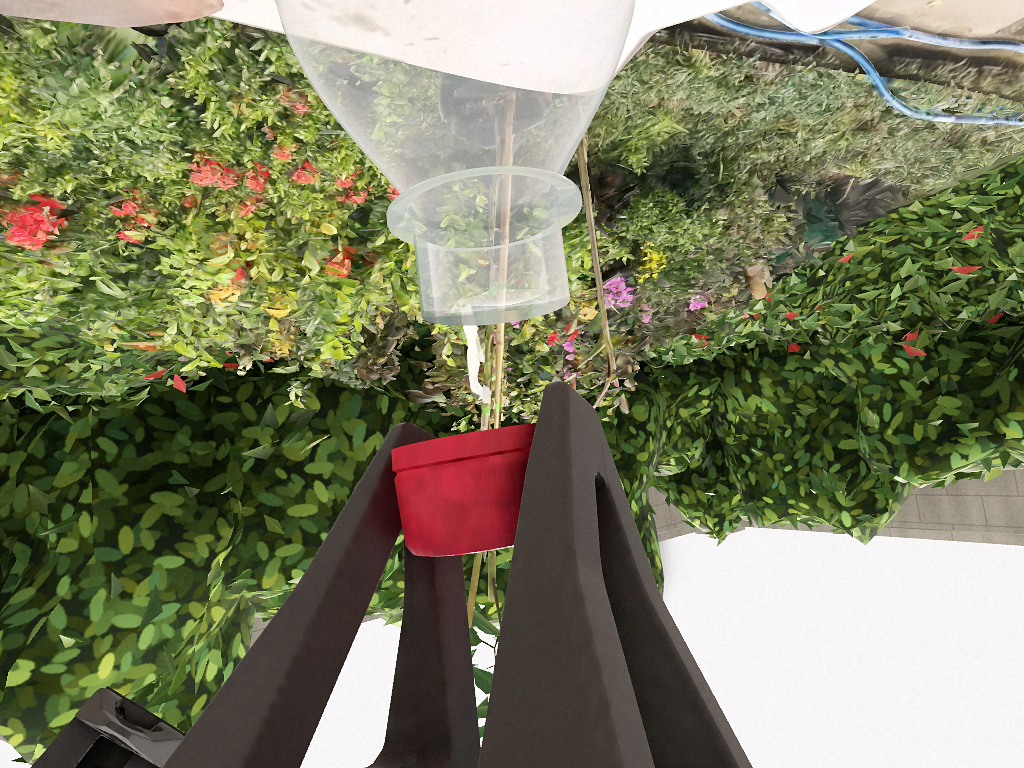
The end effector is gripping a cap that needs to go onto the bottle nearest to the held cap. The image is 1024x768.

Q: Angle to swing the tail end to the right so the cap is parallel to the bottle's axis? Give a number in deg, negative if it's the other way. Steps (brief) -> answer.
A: Leading end at (481, 436)
10 mm back along its center line: (490, 492)
If it were straight, that would be at (487, 492)
The difference has a component of 2.7 px to the right
At about 5.69 px/mm, that's 2.7 / 5.69 = 0.5 mm
Its tail end leans asin(0.5 / 10) = 3° that way, so its leading end points to the left
So: -3
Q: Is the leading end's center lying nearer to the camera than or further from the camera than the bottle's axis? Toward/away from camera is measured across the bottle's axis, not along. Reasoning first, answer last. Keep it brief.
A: Leading end at (481, 436), bottle at (496, 309)
Gap along the axis ≈ 20.7 mm
Pushed straight on, it lands at (468, 322)
Its miss has a component of 10.0 px further from the camera
Scale that way ≈ 1.21 px/mm
Offset = 10.0 / 1.21 = 8.3 mm
So: further
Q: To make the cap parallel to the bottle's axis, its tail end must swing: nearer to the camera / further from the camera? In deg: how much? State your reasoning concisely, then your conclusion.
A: Leading end at (481, 436)
10 mm back along its center line: (490, 492)
If it were straight, that would be at (487, 492)
The difference has a component of 0.2 px nearer to the camera
At about 0.49 px/mm, that's 0.2 / 0.49 = 0.4 mm
Its tail end leans asin(0.4 / 10) = 2° that way, so its leading end points further from the camera
So: further, 2°
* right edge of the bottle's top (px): (570, 301)
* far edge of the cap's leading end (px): (483, 439)
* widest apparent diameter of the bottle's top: 150 px
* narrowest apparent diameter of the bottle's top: 33 px
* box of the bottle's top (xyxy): [421, 288, 570, 326]
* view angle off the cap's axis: 87°
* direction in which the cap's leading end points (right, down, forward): [-0.17, -0.98, 0.13]
